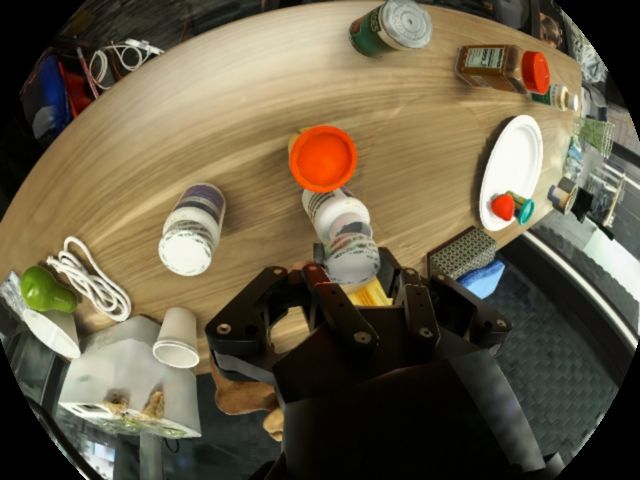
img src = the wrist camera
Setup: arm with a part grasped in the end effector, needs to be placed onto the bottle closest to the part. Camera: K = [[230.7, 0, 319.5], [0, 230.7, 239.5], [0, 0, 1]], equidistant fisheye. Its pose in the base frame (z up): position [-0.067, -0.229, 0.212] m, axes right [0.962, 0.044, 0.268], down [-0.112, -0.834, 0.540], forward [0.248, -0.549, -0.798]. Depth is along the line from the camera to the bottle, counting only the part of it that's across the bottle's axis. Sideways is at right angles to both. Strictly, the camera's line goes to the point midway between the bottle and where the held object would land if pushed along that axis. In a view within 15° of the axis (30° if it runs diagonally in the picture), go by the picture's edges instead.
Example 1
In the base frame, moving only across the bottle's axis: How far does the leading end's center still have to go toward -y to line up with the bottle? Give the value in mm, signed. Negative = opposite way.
-6

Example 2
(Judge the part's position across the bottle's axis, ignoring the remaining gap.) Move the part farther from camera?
No

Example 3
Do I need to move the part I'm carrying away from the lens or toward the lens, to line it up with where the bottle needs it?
I need to move it toward the lens.

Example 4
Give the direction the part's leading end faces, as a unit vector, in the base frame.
[0.26, 0.15, -0.95]

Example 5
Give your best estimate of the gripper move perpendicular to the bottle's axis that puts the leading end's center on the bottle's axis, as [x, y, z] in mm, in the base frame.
[4.9, 6.0, 0.0]

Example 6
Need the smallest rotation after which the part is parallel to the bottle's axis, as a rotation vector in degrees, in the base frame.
[-9, 15, 0]

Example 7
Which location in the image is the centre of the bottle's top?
(353, 238)

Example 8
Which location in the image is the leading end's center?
(350, 251)

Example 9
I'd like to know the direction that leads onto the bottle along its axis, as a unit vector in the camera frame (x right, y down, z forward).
[-0.27, -0.54, 0.80]

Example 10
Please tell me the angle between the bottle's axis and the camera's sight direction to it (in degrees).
41

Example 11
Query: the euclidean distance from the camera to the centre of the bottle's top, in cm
17.3 cm

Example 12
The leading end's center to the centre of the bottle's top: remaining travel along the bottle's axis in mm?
7 mm

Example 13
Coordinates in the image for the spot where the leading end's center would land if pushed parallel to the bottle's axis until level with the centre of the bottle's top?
(347, 246)

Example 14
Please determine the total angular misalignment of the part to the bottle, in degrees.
17
